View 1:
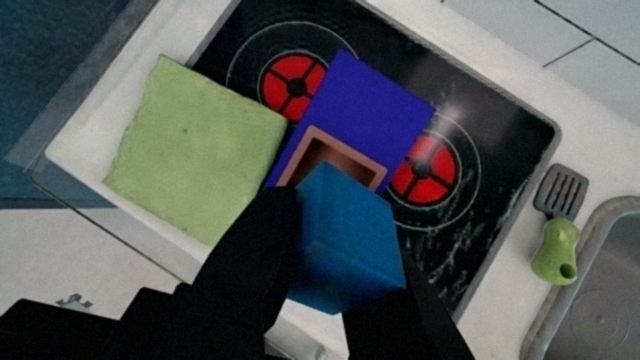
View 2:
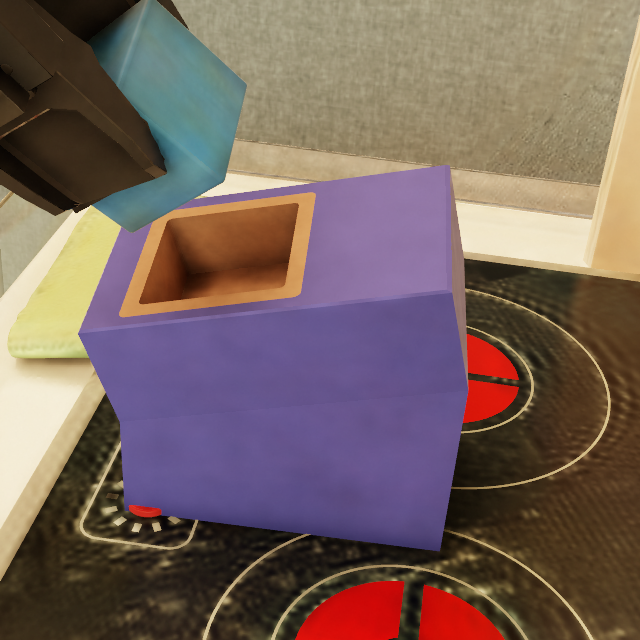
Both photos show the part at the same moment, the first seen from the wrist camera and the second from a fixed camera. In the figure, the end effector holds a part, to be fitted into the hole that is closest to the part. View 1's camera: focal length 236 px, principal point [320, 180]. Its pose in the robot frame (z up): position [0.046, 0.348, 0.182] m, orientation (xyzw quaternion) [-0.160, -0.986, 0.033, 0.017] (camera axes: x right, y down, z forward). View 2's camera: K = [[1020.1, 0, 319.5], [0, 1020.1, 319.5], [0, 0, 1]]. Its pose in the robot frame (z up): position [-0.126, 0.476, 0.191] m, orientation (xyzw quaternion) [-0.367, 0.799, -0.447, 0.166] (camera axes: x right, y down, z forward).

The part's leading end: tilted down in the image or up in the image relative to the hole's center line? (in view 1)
Up
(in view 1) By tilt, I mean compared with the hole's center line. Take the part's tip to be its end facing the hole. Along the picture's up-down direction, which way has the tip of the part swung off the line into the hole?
Upward
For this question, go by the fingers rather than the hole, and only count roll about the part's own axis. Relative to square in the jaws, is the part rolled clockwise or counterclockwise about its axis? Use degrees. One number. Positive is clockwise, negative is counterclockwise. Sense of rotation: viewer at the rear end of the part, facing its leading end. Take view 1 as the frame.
8
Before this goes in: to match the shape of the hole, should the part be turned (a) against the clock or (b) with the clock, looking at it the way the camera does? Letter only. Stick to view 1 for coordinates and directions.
a
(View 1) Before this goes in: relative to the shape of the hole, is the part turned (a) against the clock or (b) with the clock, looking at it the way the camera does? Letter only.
b
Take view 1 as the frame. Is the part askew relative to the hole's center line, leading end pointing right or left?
Right
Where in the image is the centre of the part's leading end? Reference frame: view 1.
[330, 205]
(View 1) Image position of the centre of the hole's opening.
[326, 186]
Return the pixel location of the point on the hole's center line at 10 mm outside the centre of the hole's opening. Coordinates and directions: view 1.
[327, 192]
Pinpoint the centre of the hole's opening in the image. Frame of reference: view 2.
[222, 251]
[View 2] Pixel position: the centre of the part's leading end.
[190, 159]
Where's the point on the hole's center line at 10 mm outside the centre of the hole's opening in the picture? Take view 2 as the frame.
[210, 216]
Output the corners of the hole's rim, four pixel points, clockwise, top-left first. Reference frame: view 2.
[167, 219], [300, 201], [284, 288], [137, 304]
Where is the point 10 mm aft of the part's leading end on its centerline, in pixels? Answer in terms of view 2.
[156, 132]
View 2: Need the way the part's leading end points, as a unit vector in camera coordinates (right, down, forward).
[0.65, 0.50, 0.57]
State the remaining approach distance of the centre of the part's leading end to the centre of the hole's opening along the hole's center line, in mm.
25.7 mm
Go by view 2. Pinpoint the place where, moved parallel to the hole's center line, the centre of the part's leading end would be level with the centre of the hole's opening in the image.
[221, 252]
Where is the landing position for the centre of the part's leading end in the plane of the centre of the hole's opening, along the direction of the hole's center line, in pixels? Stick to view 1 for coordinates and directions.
[327, 187]
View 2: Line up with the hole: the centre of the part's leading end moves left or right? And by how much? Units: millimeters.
0.2 mm right
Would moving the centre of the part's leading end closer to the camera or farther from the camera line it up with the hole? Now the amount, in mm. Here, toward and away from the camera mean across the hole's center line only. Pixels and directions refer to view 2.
0.5 mm farther
